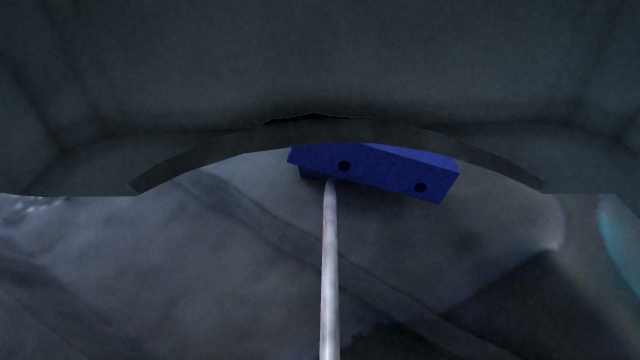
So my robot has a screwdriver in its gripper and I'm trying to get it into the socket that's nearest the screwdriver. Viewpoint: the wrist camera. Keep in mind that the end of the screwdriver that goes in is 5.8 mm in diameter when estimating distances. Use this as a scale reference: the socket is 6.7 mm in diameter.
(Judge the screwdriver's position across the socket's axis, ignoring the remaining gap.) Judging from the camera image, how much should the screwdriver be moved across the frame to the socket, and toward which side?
7.3 mm toward the right
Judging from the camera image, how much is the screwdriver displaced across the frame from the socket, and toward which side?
7.3 mm toward the left
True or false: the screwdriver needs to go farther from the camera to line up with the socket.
False
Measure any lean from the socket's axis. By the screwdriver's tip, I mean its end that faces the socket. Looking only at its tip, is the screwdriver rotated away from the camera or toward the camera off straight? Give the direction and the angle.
Away from the camera, 4°
